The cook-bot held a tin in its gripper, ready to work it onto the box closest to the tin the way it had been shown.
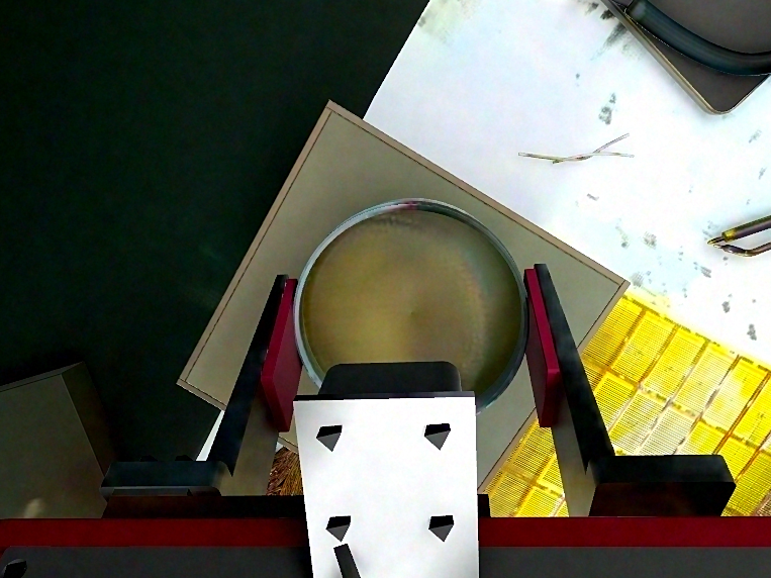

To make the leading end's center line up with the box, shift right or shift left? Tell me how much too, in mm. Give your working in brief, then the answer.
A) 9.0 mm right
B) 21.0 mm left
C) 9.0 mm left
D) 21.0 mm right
Leading end at [412, 301], box at [392, 335]
Gap along the axis ≈ 32.8 mm
Pushed straight on, it lands at [415, 284]
Its miss has a component of 22.3 px right
Scale that way ≈ 2.49 px/mm
Offset = 22.3 / 2.49 = 9.0 mm
Answer: C

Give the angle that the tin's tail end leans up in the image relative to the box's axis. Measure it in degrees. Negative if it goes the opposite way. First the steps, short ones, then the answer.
Leading end at [412, 301]
20 mm back along its center line: [410, 316]
If it were straight, that would be at [410, 314]
The difference has a component of 1.4 px down in the image
At about 3.16 px/mm, that's 1.4 / 3.16 = 0.4 mm
Its tail end leans asin(0.4 / 20) = 1° that way, so its leading end points up in the image
Answer: -1

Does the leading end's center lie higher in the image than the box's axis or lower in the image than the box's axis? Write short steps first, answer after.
Leading end at [412, 301], box at [392, 335]
Gap along the axis ≈ 32.8 mm
Pushed straight on, it lands at [415, 284]
Its miss has a component of 52.2 px up in the image
Scale that way ≈ 2.43 px/mm
Offset = 52.2 / 2.43 = 21.5 mm
Answer: Higher

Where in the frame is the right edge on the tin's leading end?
[516, 303]

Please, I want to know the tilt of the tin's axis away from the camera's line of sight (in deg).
13

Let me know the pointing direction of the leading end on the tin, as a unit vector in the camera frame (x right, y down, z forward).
[0.08, -0.21, 0.97]

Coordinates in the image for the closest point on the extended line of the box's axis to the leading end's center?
[386, 360]

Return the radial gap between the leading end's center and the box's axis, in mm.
23.2
